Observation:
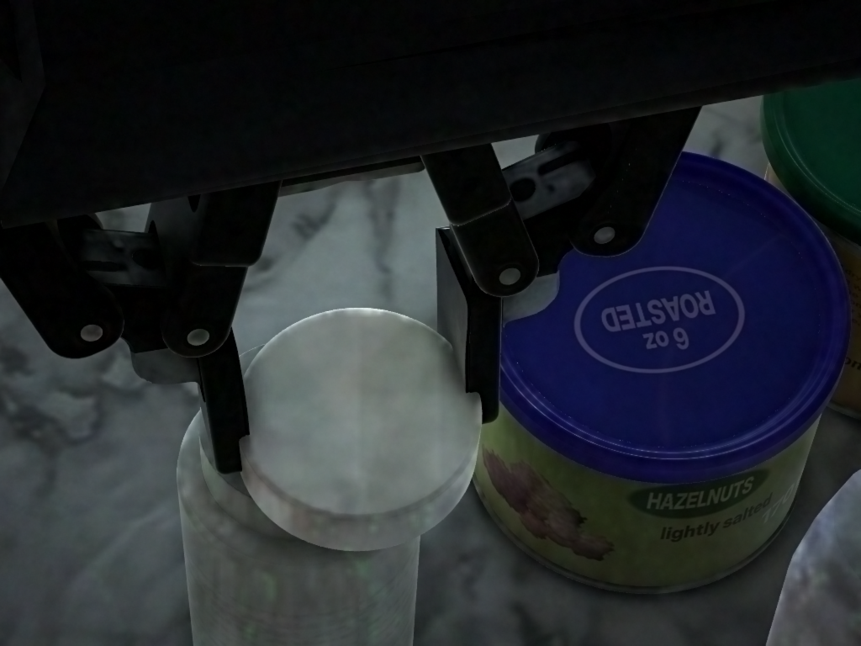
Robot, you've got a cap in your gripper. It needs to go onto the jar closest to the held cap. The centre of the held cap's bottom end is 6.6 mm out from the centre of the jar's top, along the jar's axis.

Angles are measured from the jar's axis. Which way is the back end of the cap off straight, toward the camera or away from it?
Toward the camera, by 5°.

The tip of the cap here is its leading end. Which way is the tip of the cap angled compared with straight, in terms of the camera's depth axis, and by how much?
Away from the camera, 5°

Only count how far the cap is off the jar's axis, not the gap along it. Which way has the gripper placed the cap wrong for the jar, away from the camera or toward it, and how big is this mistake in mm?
Toward the camera, 9.6 mm.

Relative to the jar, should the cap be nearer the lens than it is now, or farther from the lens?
Farther

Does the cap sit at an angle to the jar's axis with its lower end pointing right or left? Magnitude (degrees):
Left, 1°

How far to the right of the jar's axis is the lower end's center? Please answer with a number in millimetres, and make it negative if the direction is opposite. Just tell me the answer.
11.4

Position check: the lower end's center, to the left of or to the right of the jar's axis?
Right
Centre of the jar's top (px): [300, 420]
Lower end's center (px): [357, 443]
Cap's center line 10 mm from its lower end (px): [358, 419]
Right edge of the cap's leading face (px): [477, 444]
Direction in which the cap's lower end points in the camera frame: [-0.05, 0.51, 0.86]
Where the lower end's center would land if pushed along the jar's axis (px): [356, 461]
